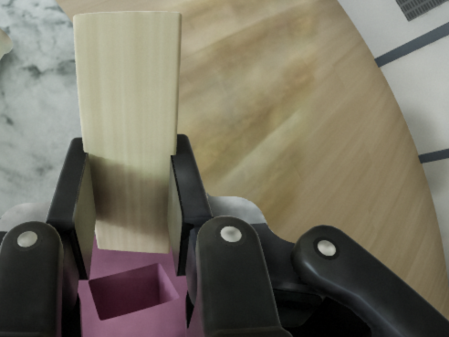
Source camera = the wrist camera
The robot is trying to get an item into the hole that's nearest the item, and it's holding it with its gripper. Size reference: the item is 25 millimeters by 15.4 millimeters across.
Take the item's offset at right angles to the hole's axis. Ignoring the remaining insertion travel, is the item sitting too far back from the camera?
Yes.
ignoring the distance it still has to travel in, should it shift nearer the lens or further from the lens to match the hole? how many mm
nearer the lens, 12.7 mm
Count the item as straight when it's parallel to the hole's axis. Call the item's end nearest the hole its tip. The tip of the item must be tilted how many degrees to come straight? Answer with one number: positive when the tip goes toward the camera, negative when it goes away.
+4°
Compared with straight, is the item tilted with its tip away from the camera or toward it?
It's tilted with its tip away from the camera.
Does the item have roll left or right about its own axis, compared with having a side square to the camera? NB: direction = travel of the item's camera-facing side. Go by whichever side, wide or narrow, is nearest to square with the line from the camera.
left
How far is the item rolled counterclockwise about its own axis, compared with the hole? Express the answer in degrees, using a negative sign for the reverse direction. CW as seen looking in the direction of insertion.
-25
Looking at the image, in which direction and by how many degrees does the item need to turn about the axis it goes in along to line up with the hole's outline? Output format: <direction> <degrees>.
counterclockwise 25
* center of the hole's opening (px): (132, 289)
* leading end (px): (135, 237)
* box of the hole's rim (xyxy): [87, 262, 180, 321]
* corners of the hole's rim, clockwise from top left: (87, 280), (159, 262), (180, 297), (99, 321)
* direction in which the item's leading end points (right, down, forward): [-0.02, 0.85, 0.53]
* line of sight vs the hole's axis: 39°
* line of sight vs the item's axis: 46°
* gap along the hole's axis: 14.3 mm
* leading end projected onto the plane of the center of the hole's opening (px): (137, 264)
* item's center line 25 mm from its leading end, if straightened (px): (133, 175)
